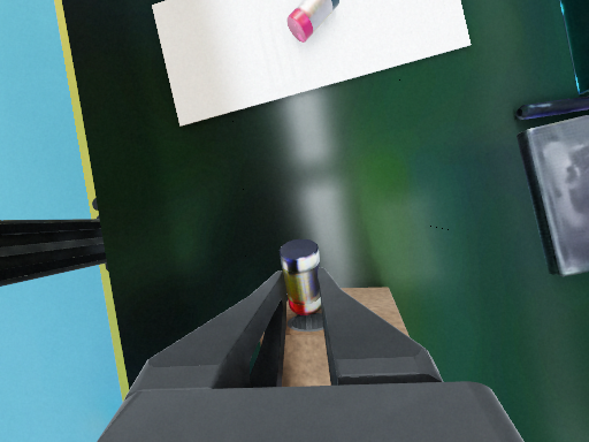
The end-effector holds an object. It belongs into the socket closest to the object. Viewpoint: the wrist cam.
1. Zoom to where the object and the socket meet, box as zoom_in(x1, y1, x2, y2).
zoom_in(240, 200, 400, 360)
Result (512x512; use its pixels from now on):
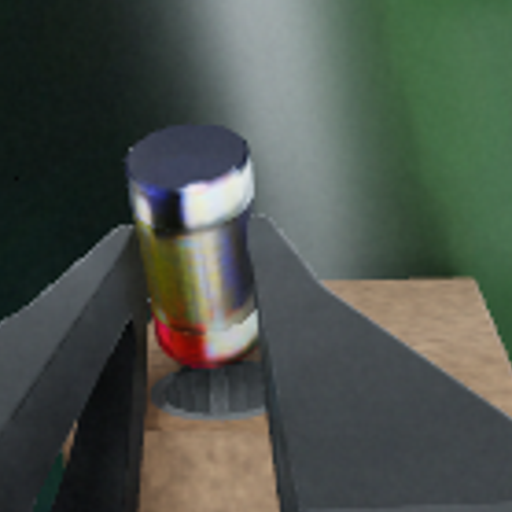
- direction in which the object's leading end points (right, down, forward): [0.13, 0.90, 0.43]
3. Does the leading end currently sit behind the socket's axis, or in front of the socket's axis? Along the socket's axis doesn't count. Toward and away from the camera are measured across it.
behind
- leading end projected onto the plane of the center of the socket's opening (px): [215, 374]
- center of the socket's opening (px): [224, 388]
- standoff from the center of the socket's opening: 7.9 mm
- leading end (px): [211, 327]
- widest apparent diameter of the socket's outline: 124 px
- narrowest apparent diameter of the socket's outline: 49 px
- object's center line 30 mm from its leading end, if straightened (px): [196, 147]
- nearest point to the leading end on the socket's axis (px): [220, 338]
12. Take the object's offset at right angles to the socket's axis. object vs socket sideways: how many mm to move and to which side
1.3 mm, right
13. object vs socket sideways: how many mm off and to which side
1.3 mm, left
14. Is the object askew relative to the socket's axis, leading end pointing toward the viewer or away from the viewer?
away
